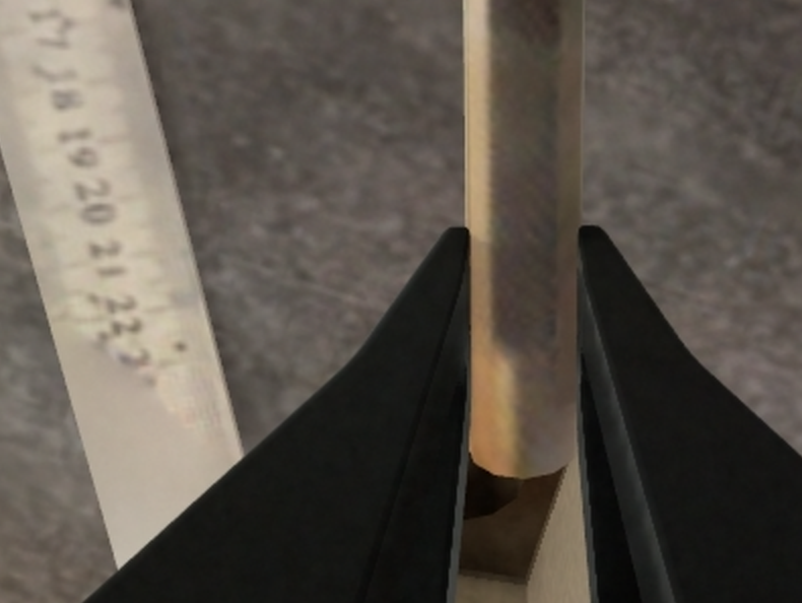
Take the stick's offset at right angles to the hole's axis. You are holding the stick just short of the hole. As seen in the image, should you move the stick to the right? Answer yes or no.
No
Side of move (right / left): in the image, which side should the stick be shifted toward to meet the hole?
Left
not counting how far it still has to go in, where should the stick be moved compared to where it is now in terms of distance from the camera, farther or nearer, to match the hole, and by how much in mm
farther, 1 mm
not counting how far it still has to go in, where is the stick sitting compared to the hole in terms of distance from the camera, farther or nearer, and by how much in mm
nearer, 1 mm
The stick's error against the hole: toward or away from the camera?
Toward
